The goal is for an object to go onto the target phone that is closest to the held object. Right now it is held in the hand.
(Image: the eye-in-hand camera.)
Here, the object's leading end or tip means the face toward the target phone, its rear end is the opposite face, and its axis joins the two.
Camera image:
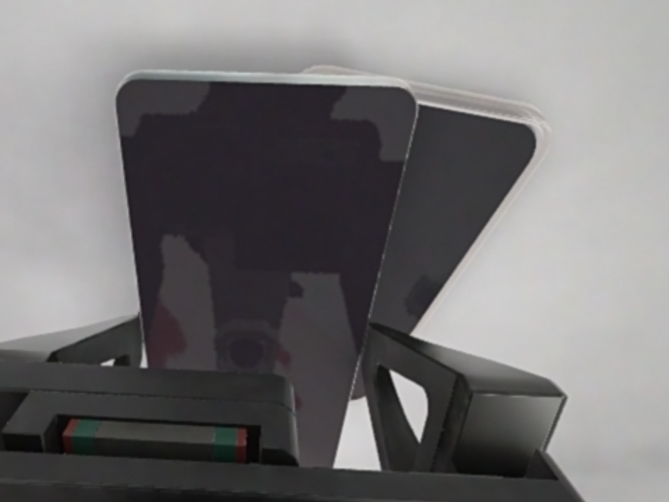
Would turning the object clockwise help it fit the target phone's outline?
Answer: Yes.
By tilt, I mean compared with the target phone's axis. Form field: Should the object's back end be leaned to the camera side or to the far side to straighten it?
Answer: The back end should be leaned 9.7° to the far side.
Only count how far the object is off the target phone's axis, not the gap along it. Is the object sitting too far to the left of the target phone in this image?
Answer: Yes
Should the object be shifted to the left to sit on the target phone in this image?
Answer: No
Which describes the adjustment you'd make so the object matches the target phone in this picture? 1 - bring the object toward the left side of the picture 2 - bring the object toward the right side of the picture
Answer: 2
